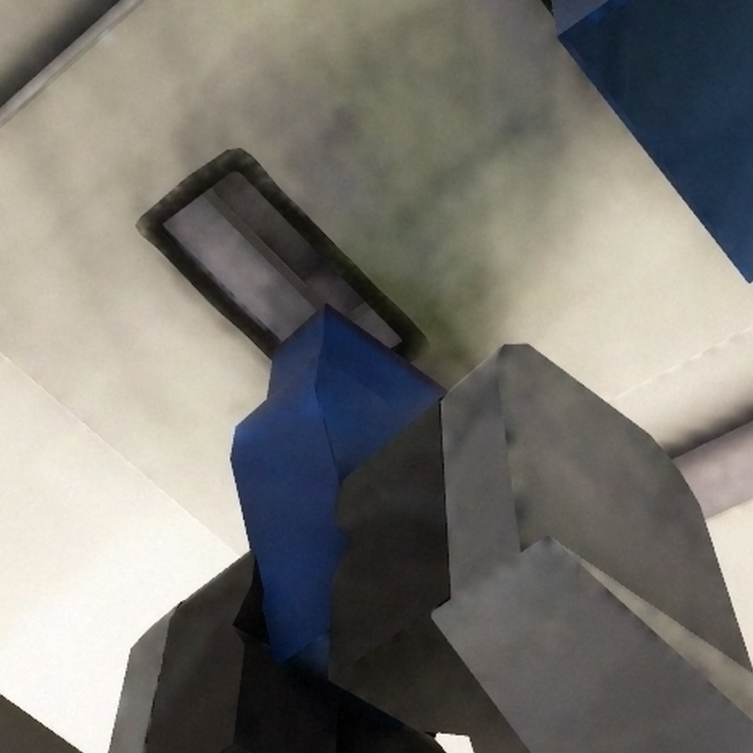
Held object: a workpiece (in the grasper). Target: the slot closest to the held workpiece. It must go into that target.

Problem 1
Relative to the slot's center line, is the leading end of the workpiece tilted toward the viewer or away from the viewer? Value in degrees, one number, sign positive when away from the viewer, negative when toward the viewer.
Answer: 0
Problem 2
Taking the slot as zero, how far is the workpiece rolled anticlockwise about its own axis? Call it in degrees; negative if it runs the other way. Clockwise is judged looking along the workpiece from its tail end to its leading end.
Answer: 9
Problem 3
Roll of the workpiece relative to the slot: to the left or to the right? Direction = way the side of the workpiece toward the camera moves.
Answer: Left
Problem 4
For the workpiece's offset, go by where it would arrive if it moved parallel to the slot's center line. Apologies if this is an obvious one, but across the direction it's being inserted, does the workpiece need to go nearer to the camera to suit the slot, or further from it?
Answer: nearer
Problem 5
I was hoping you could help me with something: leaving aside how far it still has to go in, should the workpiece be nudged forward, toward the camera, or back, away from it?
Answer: forward
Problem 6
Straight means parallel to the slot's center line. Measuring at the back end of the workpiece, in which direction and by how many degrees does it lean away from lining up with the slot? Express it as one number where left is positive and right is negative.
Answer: -3°
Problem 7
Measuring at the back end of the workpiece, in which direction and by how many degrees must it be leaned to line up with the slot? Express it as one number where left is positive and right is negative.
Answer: +3°
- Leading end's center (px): (386, 388)
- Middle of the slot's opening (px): (284, 286)
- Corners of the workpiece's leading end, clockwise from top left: (273, 350), (326, 302), (495, 424), (440, 466)
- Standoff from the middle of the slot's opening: 3.7 mm
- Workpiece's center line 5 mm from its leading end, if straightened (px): (381, 430)
